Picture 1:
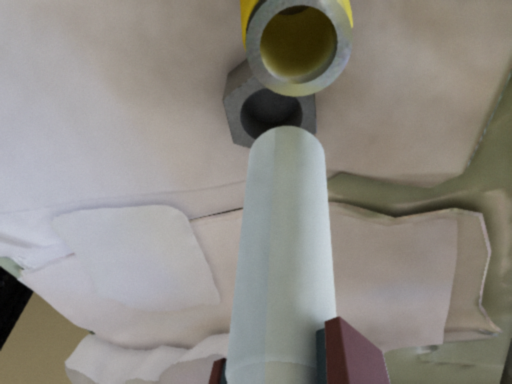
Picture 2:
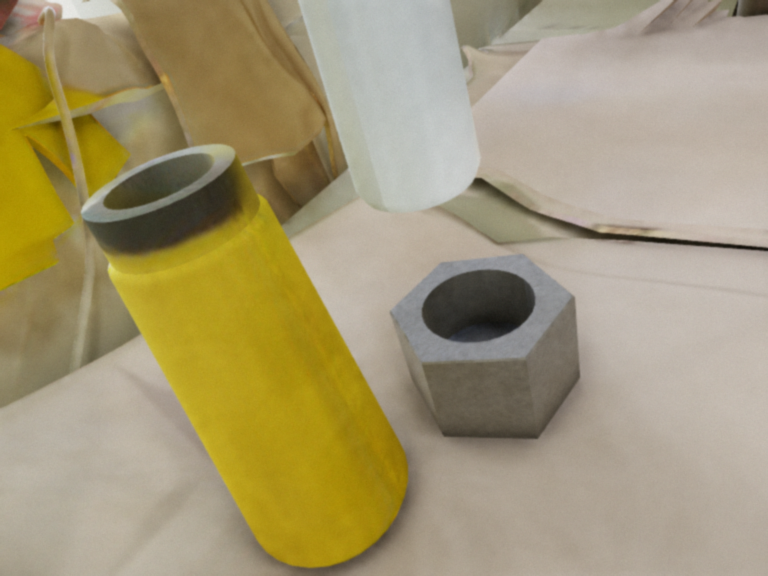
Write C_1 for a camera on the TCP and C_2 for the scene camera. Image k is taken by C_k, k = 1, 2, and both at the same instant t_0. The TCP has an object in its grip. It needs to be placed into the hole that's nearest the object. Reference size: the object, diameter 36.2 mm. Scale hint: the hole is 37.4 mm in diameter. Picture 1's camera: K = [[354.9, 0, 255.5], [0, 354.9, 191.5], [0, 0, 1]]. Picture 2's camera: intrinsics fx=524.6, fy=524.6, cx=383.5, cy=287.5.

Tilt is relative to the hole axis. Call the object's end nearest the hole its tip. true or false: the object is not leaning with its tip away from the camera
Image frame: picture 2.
false
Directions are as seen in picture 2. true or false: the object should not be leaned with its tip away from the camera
true
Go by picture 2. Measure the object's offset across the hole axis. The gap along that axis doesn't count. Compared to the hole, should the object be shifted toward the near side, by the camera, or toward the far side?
Toward the near side, 2.0 mm.
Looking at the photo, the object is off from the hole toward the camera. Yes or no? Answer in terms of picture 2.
No
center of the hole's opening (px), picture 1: (271, 117)
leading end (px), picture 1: (286, 155)
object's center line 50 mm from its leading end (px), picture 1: (285, 228)
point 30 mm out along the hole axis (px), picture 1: (271, 145)
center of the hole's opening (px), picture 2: (476, 303)
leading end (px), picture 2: (418, 179)
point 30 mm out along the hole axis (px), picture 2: (461, 226)
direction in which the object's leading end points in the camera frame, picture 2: [0.26, 0.74, 0.62]
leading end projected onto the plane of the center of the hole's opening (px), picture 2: (449, 305)
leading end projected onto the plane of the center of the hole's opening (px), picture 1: (283, 108)
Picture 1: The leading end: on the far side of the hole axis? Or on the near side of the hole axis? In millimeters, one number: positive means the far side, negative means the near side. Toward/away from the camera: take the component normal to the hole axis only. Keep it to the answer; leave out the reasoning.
-5.5
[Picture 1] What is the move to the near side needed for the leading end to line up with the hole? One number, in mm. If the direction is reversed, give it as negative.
-5.5
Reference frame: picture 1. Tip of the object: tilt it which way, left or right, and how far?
2° to the left
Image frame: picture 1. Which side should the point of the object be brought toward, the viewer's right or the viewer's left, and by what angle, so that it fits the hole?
The viewer's left, 2°
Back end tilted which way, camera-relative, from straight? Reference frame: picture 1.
Toward the camera.
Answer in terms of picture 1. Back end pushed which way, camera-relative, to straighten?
Away from the camera.
